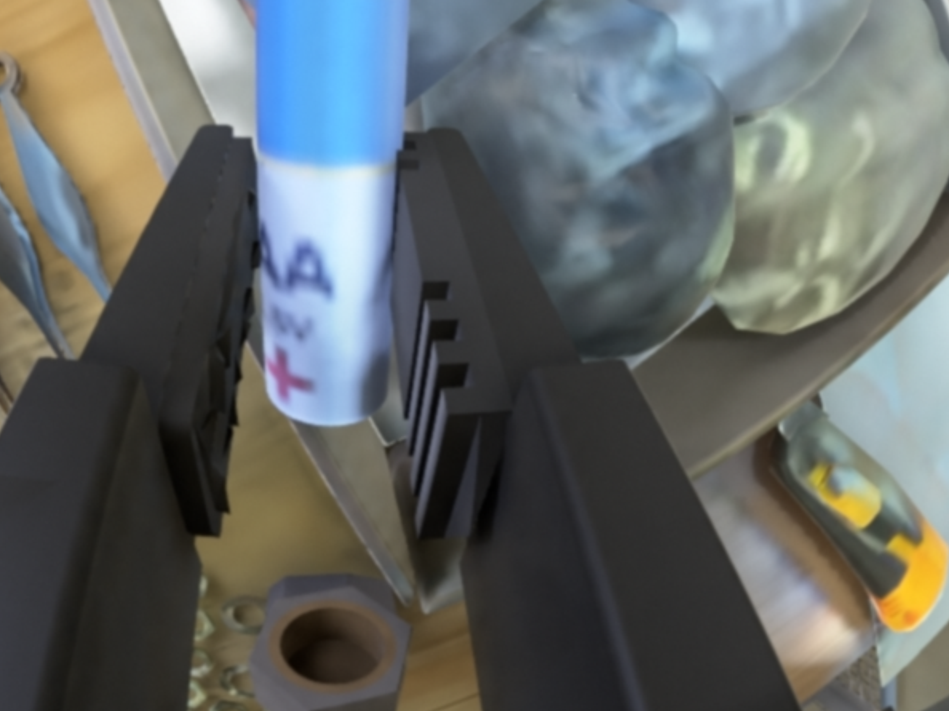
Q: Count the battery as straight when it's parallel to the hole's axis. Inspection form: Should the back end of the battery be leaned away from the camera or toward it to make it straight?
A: The back end should be leaned 3° away from the camera.
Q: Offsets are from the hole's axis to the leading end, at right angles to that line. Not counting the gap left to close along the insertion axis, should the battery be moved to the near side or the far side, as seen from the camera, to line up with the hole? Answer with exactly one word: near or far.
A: near
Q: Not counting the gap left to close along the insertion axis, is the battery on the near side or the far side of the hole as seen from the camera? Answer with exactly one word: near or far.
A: far
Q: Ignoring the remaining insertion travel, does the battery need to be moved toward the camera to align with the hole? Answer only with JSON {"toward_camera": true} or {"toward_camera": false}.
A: {"toward_camera": true}
